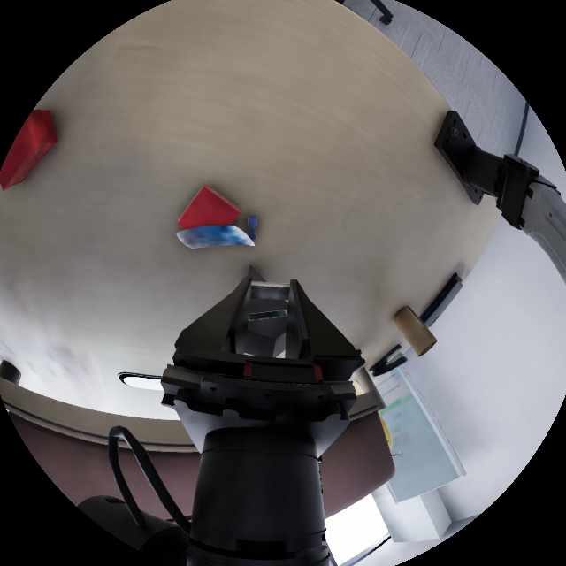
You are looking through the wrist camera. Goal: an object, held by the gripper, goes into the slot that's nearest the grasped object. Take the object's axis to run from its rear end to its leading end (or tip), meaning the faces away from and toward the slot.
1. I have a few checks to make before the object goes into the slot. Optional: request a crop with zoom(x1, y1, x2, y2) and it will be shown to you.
zoom(220, 260, 320, 360)
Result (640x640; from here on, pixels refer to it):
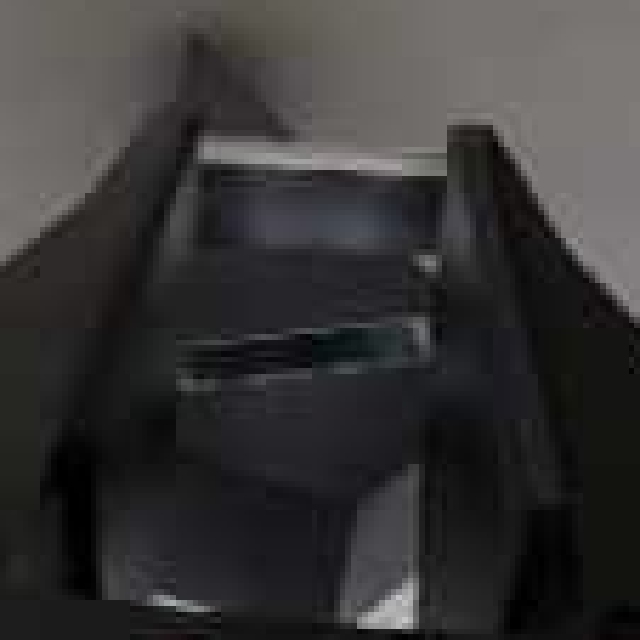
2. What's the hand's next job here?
Tilt the object's rear end 7 deg nearer to the camera, pivoting on its leading end. Twist it 11 deg anticlockwise, as seen from its rear end. Then slide it straight in.
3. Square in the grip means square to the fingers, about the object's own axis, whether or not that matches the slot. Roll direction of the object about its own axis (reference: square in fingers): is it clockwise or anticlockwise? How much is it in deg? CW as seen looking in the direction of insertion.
anticlockwise, 6 deg
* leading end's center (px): (321, 235)
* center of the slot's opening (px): (304, 354)
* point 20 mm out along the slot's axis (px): (319, 237)
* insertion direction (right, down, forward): [-0.14, 0.79, 0.60]
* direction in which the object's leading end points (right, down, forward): [-0.14, 0.85, 0.50]
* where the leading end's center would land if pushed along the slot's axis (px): (305, 353)
